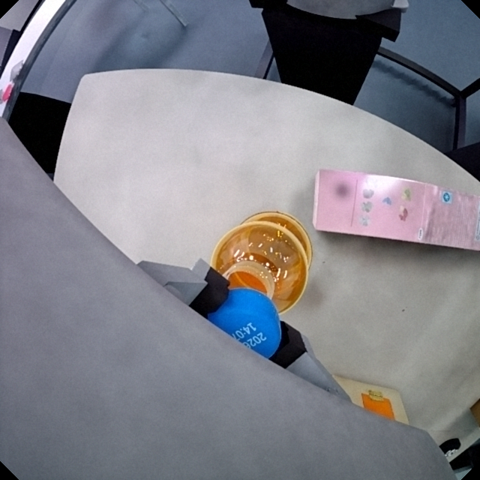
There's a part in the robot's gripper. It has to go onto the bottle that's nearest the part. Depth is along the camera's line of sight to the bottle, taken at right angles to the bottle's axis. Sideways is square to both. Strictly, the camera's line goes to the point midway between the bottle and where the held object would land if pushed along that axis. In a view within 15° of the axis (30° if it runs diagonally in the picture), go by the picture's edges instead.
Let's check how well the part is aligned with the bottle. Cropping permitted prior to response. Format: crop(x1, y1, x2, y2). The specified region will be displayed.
crop(170, 240, 290, 360)
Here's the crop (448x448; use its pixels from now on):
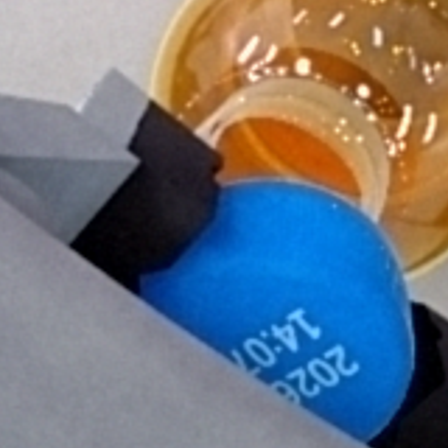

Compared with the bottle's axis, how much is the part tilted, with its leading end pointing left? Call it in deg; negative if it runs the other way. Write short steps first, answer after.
Leading end at [269, 294]
10 mm back along its center line: [266, 352]
If it were straight, that would be at [241, 344]
The difference has a component of 25.5 px right
At about 10.51 px/mm, that's 25.5 / 10.51 = 2.4 mm
Its back end leans asin(2.4 / 10) = 14° that way, so its leading end points left
Answer: 14

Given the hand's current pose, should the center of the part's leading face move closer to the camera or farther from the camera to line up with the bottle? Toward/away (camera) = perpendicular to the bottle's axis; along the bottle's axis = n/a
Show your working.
Leading end at [269, 294], bottle at [273, 199]
Gap along the axis ≈ 16.8 mm
Pushed straight on, it lands at [306, 228]
Its miss has a component of 8.0 px farther from the camera
Scale that way ≈ 7.17 px/mm
Offset = 8.0 / 7.17 = 1.1 mm
Answer: closer
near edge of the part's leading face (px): [333, 190]
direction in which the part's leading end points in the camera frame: [0.04, -0.24, 0.97]
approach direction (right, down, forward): [0.28, -0.17, 0.95]
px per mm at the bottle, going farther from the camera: 7.2
